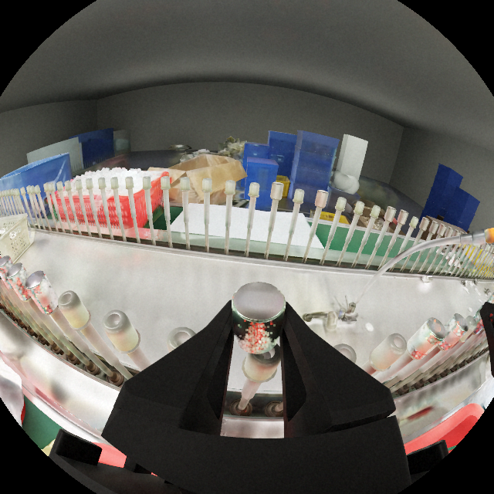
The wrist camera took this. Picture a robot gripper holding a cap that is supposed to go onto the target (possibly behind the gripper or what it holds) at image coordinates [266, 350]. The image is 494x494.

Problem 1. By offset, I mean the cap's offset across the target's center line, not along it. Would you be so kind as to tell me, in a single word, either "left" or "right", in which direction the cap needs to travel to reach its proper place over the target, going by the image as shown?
right
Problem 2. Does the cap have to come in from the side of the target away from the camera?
Yes
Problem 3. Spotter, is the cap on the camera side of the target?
No
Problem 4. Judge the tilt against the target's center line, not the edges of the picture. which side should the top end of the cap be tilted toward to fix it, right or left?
right
